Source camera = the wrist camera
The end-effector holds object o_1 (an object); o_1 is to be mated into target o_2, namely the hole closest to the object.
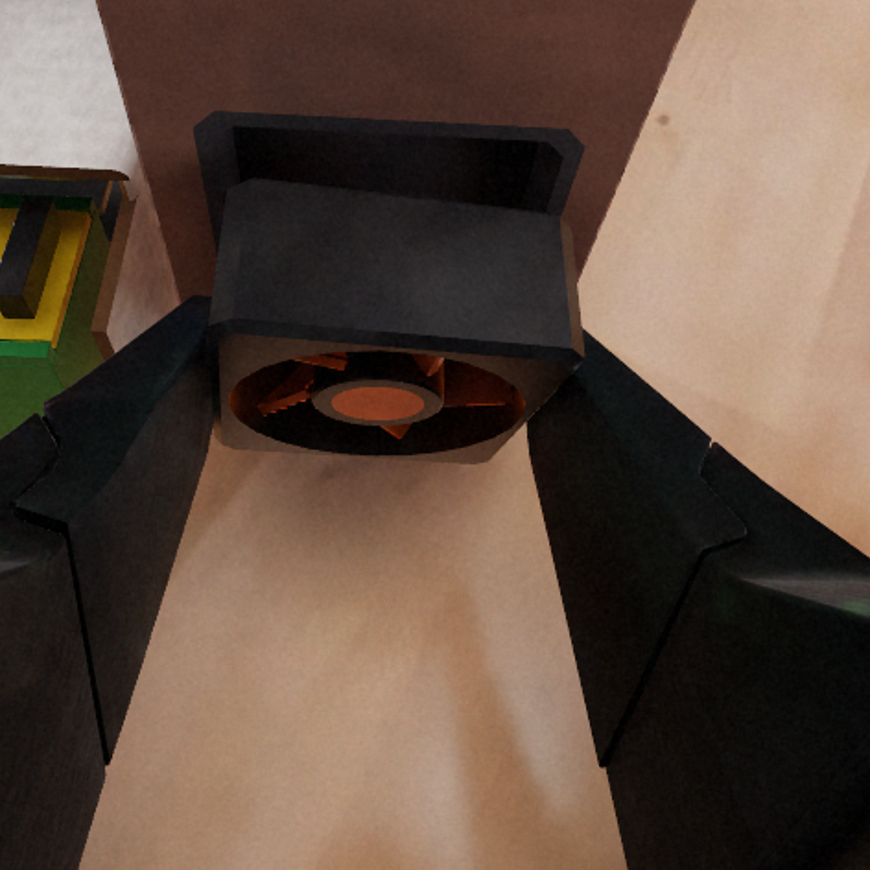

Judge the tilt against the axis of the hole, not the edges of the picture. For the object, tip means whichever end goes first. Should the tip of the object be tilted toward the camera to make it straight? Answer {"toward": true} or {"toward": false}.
{"toward": false}
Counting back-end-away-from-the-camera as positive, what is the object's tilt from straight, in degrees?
7 degrees
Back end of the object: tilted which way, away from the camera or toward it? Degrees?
Away from the camera, 7°
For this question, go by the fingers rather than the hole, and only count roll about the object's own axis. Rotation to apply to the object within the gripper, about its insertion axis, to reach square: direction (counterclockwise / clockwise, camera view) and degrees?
counterclockwise, 6°
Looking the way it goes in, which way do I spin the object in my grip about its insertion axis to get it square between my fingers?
Counterclockwise
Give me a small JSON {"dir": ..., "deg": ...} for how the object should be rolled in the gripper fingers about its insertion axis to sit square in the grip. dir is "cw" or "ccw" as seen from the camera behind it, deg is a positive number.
{"dir": "ccw", "deg": 6}
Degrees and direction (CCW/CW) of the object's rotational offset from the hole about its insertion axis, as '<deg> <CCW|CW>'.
6 CW
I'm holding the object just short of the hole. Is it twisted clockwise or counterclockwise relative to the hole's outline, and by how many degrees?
Clockwise, 6 degrees.
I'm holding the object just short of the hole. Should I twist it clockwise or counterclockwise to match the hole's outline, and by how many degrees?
Counterclockwise, 6 degrees.
